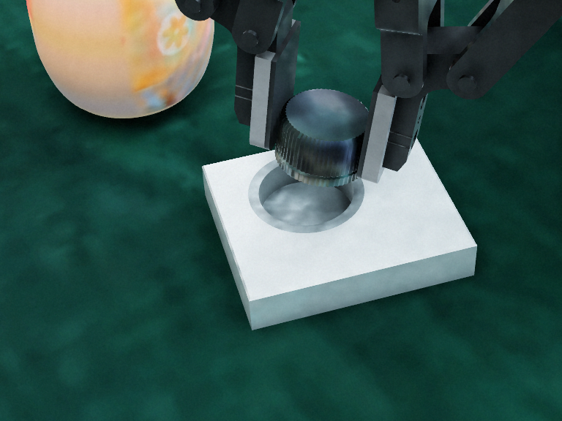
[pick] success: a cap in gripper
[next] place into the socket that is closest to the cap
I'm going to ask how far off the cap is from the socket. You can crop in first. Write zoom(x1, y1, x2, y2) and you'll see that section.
zoom(160, 50, 400, 290)
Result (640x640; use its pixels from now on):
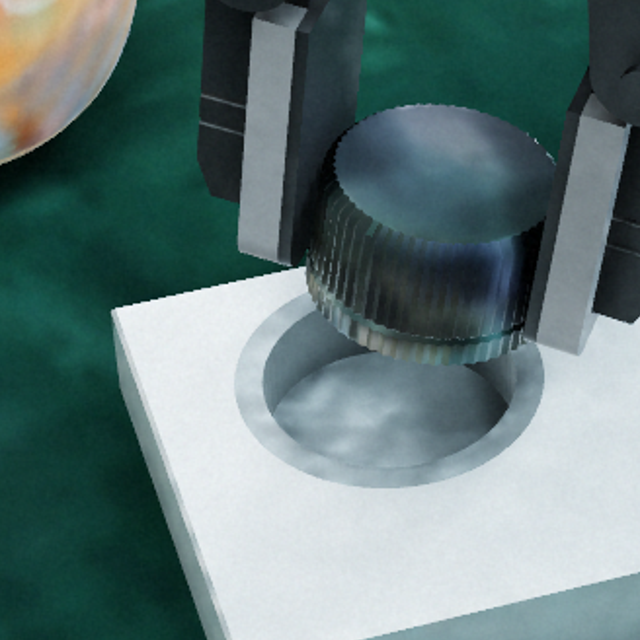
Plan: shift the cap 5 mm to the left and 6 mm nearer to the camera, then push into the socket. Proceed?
No. Swing the cap's rear end 8° to the left and 3° nearer to the camera, pivoting on its lower end. Then make that move, and guide it straight in.
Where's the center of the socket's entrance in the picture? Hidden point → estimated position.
[388, 377]
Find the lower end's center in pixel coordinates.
[428, 283]
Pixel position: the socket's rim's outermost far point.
[386, 291]
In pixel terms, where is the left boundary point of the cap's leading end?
[304, 274]
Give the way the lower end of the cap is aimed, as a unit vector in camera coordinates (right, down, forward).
[-0.10, 0.74, 0.67]
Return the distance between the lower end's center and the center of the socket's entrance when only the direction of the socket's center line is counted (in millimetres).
10 mm
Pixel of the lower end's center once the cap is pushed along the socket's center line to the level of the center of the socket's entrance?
[430, 343]
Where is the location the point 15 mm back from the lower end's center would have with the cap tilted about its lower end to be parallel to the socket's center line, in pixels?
[426, 189]
